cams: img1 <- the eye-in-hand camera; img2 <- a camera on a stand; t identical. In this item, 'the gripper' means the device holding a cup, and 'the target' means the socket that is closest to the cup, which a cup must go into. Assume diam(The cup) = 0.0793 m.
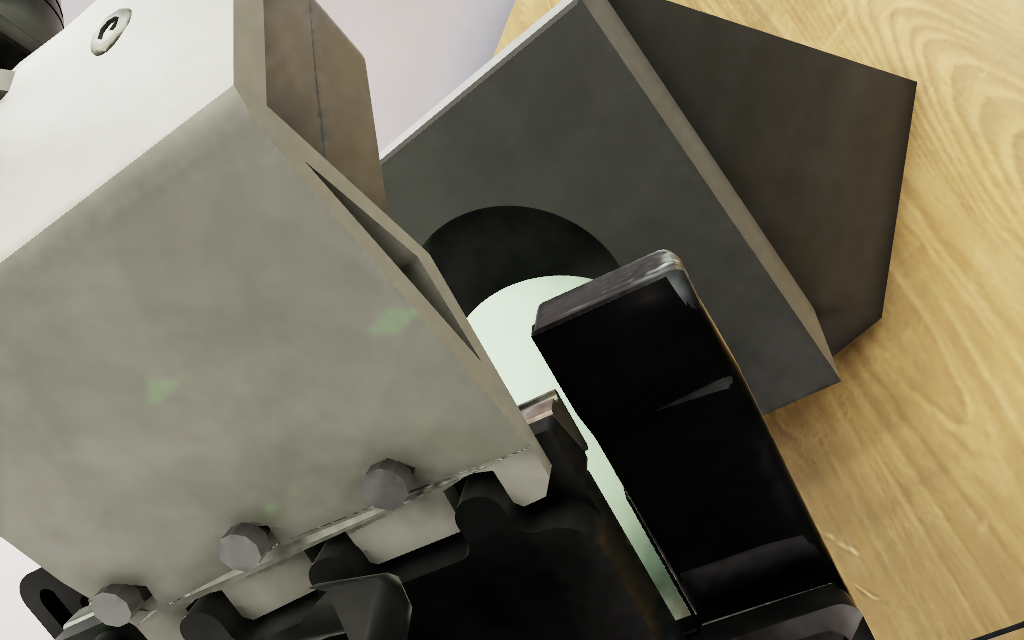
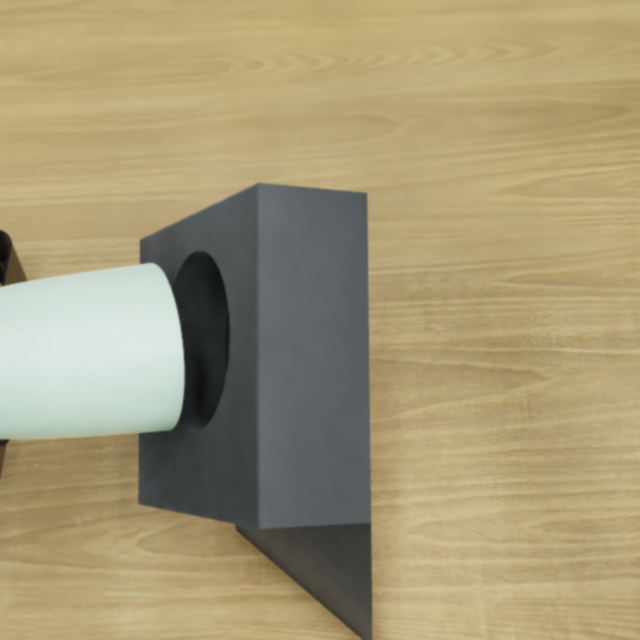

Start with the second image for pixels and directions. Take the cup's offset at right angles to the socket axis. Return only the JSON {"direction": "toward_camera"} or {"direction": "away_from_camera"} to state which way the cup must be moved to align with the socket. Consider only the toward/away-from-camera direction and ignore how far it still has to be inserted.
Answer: {"direction": "toward_camera"}
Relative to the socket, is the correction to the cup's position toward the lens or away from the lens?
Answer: Toward the lens
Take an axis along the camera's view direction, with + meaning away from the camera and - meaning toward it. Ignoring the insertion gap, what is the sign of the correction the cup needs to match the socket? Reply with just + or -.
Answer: -
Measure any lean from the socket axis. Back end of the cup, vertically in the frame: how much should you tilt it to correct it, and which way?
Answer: 7°, up
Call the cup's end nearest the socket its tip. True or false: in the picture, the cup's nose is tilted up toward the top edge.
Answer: True
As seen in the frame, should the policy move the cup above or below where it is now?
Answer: Above
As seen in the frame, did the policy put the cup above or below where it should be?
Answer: Below
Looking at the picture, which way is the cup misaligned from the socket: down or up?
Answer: Down
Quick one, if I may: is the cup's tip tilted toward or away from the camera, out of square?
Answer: Toward
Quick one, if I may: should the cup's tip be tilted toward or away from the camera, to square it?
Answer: Away
